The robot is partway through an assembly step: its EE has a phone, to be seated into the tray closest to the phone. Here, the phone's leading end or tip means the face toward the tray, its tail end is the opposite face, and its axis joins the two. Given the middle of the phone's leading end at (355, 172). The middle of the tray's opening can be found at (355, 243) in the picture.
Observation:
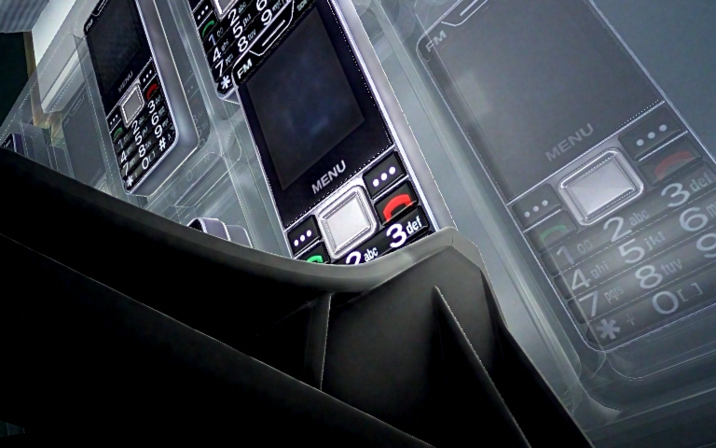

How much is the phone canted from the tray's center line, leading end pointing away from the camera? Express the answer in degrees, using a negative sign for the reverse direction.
-2

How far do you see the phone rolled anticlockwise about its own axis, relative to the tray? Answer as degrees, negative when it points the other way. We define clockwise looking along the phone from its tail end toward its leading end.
-1

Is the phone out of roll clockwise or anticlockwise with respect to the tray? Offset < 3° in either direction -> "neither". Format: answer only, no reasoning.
neither

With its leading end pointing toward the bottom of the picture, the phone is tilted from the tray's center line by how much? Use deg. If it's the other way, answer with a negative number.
0

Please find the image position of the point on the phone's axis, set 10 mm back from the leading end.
(334, 168)

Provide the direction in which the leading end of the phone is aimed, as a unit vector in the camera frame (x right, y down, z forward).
[0.65, 0.05, 0.76]

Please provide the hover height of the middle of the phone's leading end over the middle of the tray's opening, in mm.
1.8

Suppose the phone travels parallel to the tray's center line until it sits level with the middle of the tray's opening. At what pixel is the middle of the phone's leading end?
(359, 173)
